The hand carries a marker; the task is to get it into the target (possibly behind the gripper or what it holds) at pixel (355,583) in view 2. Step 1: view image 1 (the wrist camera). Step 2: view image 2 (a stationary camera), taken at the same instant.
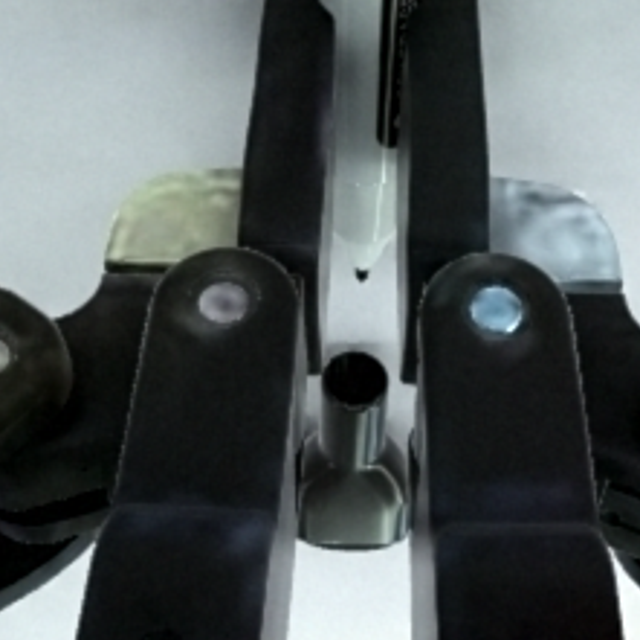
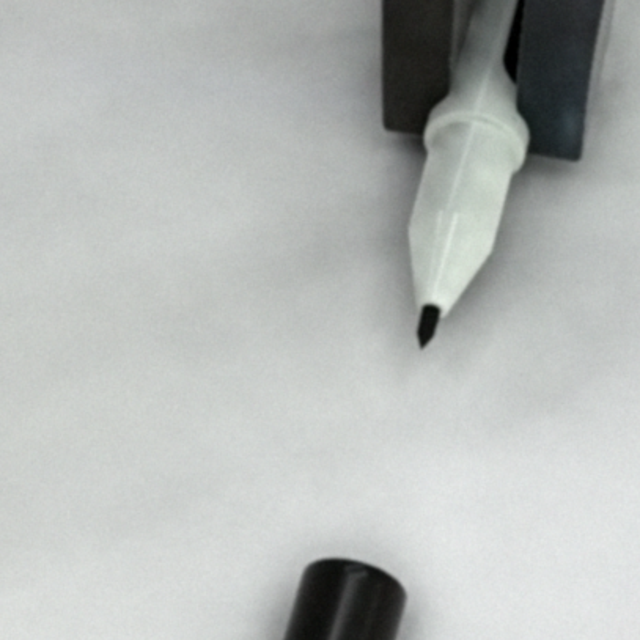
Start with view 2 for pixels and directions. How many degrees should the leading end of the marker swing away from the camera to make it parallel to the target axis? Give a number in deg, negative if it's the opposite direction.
-1
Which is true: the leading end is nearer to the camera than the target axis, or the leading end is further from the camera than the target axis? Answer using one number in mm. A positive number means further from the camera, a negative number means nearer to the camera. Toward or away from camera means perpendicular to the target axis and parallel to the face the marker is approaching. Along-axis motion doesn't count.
-1.9
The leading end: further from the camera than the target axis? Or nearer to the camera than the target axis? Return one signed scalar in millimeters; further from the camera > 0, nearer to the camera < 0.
-1.9
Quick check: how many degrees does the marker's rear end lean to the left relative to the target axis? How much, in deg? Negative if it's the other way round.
1
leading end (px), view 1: (361, 284)
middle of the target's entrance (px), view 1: (355, 378)
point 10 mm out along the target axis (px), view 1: (356, 338)
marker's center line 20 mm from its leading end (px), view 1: (364, 183)
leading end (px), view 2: (420, 351)
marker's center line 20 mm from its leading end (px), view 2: (462, 191)
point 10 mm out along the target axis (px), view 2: (381, 491)
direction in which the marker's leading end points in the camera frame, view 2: [-0.21, 0.87, -0.45]
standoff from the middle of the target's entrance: 25.2 mm
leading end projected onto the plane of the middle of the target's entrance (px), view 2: (358, 574)
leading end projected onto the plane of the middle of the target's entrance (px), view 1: (356, 389)
